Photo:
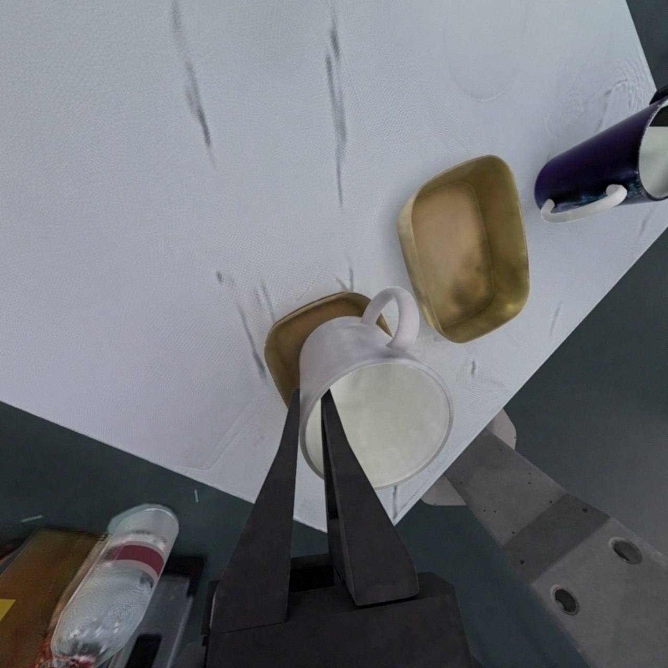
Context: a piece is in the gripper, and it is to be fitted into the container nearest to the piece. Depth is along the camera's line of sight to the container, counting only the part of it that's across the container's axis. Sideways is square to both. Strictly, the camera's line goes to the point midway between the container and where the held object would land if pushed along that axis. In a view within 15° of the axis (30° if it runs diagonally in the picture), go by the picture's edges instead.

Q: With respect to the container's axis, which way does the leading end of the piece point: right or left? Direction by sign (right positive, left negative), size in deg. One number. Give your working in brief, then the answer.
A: Leading end at (347, 362)
50 mm back along its center line: (361, 391)
If it were straight, that would be at (365, 388)
The difference has a component of 4.7 px left
At about 1.43 px/mm, that's 4.7 / 1.43 = 3.3 mm
Its rear end leans asin(3.3 / 50) = 4° that way, so its leading end points right
So: +4
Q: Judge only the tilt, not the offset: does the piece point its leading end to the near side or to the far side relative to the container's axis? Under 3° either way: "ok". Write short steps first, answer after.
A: If it were straight, the piece would be seen about 26° from end-on
It's seen about 27° from end-on
Its rear end leans 27 - 26 = 1° to the far side, so its leading end points to the near side
So: ok
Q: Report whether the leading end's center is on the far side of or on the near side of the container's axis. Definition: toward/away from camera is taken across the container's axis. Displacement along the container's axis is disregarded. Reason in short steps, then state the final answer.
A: Leading end at (347, 362), container at (346, 385)
Gap along the axis ≈ 9.5 mm
Pushed straight in, it lands at (344, 358)
Its miss has a component of 24.1 px to the near side
Scale that way ≈ 0.93 px/mm
Offset = 24.1 / 0.93 = 25.9 mm
So: Near side
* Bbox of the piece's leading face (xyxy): [299, 316, 392, 403]
